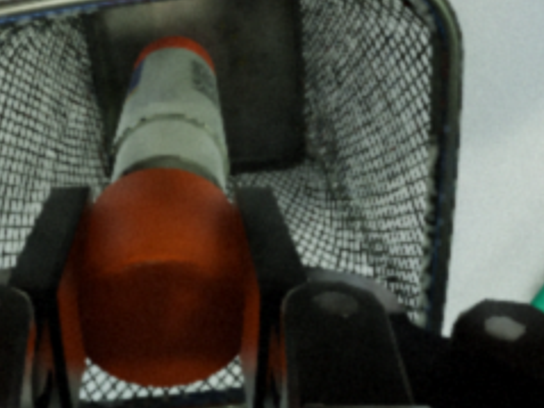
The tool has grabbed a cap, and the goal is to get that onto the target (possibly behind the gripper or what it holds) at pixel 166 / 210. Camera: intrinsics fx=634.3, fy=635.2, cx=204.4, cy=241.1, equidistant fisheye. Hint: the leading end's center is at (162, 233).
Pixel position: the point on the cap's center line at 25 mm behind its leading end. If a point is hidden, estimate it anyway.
(160, 330)

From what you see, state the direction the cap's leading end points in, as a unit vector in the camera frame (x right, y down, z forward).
[-0.04, -0.59, 0.81]

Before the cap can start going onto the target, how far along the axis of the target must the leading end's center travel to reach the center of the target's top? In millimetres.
11.8 mm

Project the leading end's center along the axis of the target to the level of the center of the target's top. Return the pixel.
(164, 203)

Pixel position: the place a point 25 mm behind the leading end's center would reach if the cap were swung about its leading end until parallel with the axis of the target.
(158, 319)

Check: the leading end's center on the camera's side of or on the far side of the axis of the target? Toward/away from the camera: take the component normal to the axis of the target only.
camera's side

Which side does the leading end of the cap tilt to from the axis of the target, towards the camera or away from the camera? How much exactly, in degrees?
towards, 4.8 degrees

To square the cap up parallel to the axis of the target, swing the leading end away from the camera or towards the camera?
away
